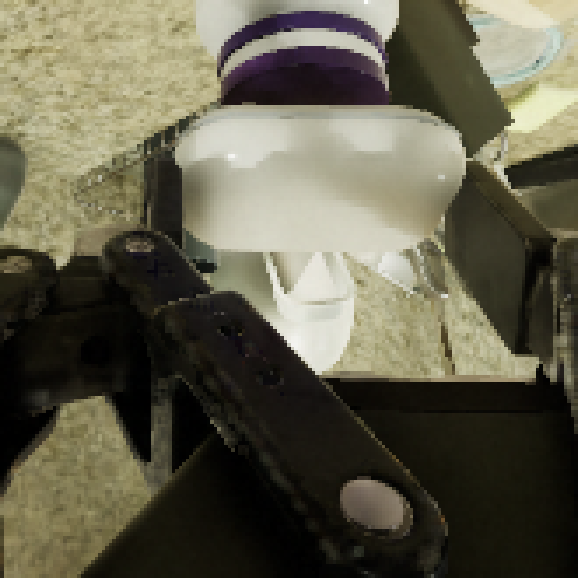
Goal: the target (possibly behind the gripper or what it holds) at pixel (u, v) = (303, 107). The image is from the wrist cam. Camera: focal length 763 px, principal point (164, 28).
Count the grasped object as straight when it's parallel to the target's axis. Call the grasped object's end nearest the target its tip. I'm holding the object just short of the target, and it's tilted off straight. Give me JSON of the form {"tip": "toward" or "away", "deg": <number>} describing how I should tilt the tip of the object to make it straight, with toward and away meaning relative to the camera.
{"tip": "toward", "deg": 8}

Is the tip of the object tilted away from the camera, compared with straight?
Yes
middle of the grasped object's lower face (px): (308, 145)
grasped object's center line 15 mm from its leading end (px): (315, 206)
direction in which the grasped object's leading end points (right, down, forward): [0.03, -0.76, 0.65]
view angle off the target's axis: 63°
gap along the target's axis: 9.6 mm
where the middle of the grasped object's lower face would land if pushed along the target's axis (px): (304, 107)
